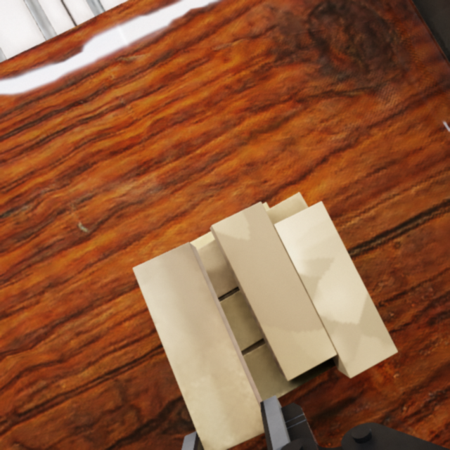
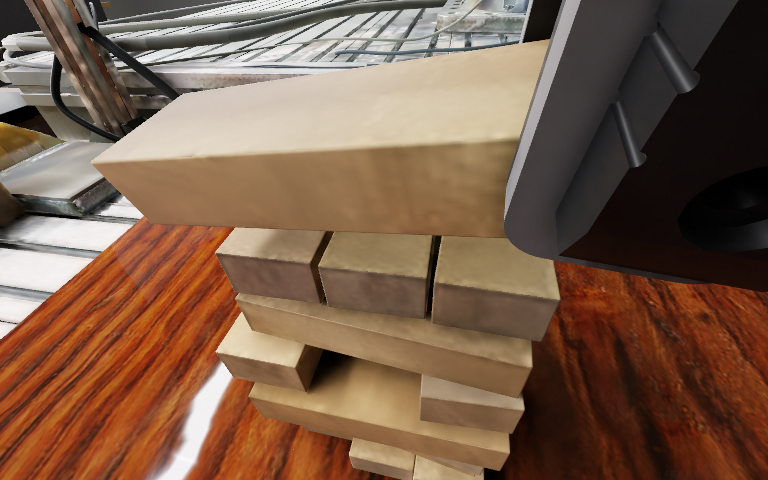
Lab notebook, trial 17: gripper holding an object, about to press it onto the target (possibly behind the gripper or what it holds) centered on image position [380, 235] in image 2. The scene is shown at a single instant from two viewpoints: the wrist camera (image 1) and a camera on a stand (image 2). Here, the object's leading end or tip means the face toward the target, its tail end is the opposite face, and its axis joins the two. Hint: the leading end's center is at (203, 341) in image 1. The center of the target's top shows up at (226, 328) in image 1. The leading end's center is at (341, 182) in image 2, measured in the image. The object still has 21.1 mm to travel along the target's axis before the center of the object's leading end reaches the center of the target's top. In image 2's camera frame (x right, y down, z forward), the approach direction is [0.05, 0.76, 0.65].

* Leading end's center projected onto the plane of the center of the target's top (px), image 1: (202, 333)
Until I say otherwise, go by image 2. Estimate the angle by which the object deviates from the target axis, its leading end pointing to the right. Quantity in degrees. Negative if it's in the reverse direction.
11
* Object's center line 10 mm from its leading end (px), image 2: (321, 133)
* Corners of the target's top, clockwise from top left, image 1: (190, 314), (240, 291), (263, 342), (212, 366)
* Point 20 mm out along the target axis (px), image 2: (375, 161)
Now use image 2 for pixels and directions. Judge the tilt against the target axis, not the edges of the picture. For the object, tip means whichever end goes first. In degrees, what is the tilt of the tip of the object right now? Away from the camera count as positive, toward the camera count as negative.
+4°
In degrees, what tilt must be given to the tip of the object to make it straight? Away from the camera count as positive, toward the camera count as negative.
-4°
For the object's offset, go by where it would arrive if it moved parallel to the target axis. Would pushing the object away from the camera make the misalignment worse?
No
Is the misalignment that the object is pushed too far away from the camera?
No
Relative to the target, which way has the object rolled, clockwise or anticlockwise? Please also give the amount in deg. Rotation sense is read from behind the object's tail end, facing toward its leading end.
0°
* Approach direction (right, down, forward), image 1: [-0.09, 0.10, 0.99]
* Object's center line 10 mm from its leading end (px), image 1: (199, 343)
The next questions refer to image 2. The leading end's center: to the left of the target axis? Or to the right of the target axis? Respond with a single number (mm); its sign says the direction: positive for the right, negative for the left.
-7
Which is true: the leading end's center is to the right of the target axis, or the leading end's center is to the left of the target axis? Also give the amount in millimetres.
7 mm left
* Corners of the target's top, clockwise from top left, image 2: (350, 200), (441, 212), (420, 283), (309, 262)
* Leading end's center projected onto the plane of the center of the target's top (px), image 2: (353, 265)
